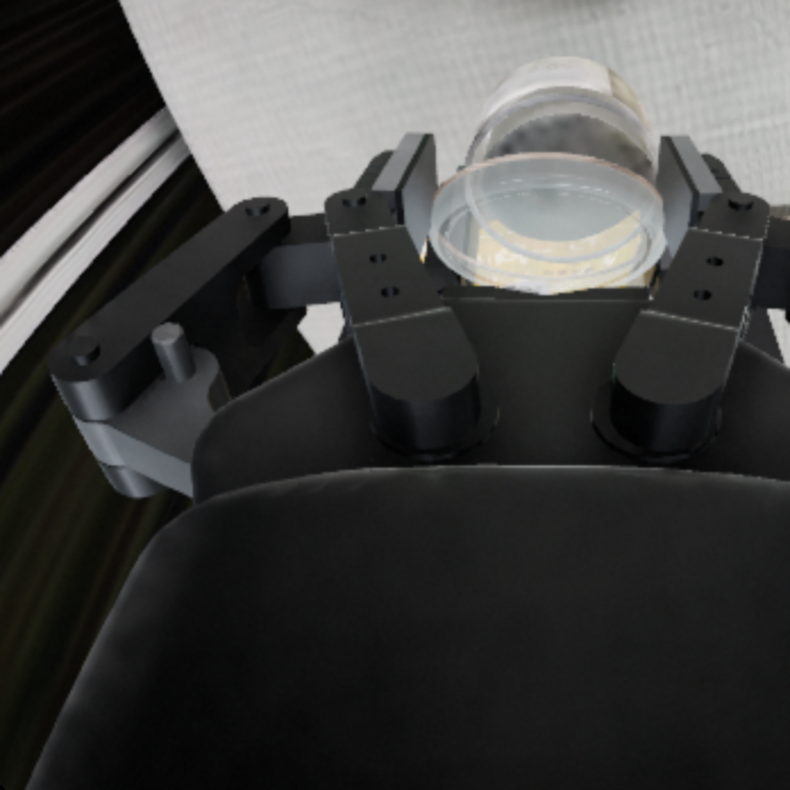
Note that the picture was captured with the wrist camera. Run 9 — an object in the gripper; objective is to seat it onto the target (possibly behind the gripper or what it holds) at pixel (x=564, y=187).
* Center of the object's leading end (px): (548, 224)
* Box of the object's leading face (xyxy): [429, 151, 668, 277]
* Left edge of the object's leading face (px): (431, 221)
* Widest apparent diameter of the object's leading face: 238 px
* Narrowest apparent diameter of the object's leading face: 126 px
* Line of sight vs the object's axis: 59 deg
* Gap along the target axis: 18.3 mm
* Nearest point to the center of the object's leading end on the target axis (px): (564, 224)
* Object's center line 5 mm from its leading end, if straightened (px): (548, 235)
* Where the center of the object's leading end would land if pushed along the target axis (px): (549, 187)
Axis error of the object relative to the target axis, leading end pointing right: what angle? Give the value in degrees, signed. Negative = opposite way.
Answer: 1
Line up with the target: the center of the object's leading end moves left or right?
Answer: Right
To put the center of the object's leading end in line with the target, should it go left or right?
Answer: Right
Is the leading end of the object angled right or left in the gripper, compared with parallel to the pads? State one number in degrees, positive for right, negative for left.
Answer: 1
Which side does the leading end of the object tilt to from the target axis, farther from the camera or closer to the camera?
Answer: Closer
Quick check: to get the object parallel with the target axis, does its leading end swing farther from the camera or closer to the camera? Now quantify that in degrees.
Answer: 22 deg farther
